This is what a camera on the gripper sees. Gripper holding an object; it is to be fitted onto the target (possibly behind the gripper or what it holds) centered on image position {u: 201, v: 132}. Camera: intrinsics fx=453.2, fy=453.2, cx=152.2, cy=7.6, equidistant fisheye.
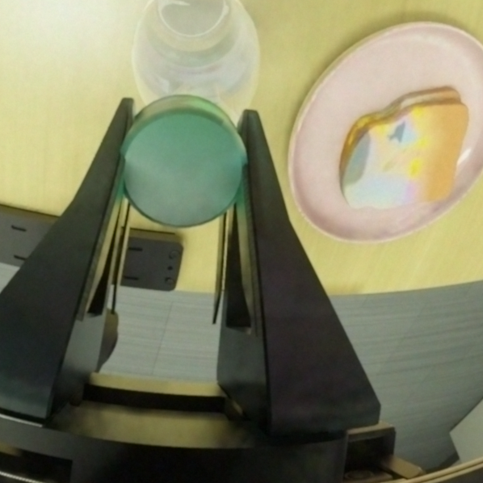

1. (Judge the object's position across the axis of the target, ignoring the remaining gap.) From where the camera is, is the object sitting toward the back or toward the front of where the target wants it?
front

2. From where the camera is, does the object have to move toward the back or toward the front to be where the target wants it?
back

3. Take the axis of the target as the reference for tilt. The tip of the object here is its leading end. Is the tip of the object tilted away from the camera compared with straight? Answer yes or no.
yes

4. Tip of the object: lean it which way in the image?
Right

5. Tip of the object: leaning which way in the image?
Left

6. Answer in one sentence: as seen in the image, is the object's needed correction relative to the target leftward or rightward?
Its needed correction is rightward.

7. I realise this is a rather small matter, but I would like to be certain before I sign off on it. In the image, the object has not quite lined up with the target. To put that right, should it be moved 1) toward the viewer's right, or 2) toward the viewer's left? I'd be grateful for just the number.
1

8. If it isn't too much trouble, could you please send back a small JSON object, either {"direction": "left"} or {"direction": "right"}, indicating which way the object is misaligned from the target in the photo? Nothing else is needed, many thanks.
{"direction": "left"}
